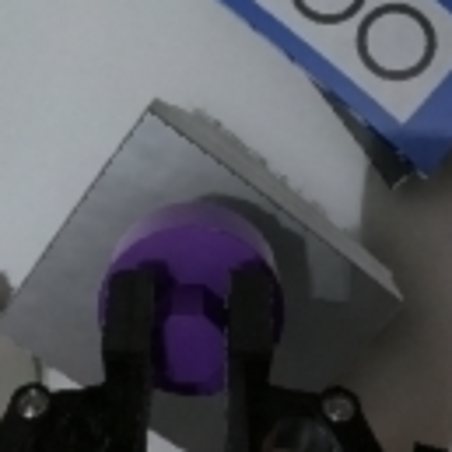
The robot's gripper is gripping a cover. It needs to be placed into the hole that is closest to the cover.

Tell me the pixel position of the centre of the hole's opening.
(190, 334)
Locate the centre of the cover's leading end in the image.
(193, 282)
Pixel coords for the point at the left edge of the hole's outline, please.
(115, 328)
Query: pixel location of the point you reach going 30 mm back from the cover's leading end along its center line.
(189, 343)
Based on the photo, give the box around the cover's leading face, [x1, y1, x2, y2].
[109, 201, 276, 356]
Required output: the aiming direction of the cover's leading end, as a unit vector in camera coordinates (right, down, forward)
[0.01, -0.38, 0.93]
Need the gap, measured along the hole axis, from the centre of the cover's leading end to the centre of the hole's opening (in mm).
26 mm
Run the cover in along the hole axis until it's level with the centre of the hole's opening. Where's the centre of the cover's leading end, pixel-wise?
(196, 244)
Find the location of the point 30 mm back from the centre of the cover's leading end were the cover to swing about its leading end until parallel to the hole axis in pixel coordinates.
(188, 344)
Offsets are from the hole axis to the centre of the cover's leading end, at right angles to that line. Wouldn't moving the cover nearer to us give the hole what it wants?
No
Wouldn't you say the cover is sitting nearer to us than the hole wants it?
Yes
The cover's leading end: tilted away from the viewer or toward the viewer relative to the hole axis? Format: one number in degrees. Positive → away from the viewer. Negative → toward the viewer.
1
